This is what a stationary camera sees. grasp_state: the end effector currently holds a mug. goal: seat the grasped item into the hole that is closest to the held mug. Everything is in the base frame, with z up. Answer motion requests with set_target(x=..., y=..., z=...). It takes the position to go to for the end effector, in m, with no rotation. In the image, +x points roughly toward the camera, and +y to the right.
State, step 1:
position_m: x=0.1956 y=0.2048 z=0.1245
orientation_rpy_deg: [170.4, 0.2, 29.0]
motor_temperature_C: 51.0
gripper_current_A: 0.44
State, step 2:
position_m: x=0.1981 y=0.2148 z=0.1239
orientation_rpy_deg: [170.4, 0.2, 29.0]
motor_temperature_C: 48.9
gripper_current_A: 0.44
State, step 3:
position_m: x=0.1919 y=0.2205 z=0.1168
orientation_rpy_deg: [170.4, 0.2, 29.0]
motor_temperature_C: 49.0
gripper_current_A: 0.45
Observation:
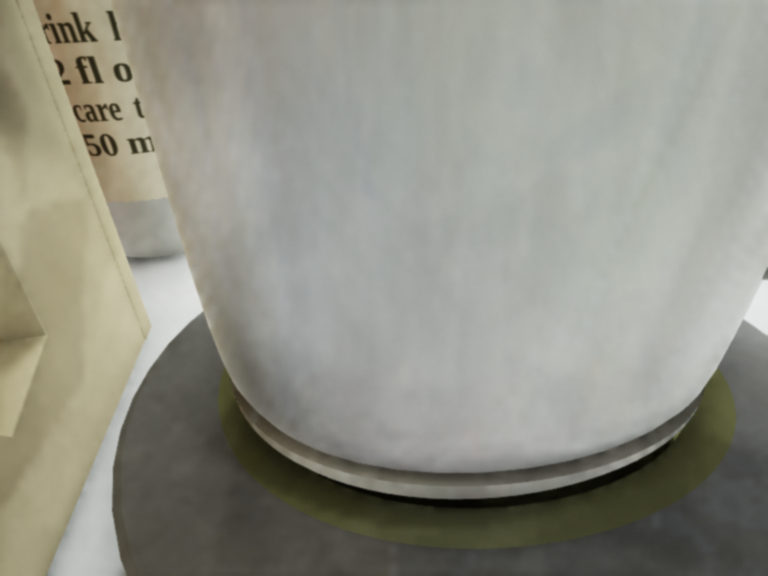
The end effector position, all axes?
x=0.1919 y=0.2205 z=0.1168
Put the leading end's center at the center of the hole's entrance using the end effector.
set_target(x=0.1859, y=0.2224, z=0.1076)
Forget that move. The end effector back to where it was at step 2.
set_target(x=0.1981, y=0.2148, z=0.1239)
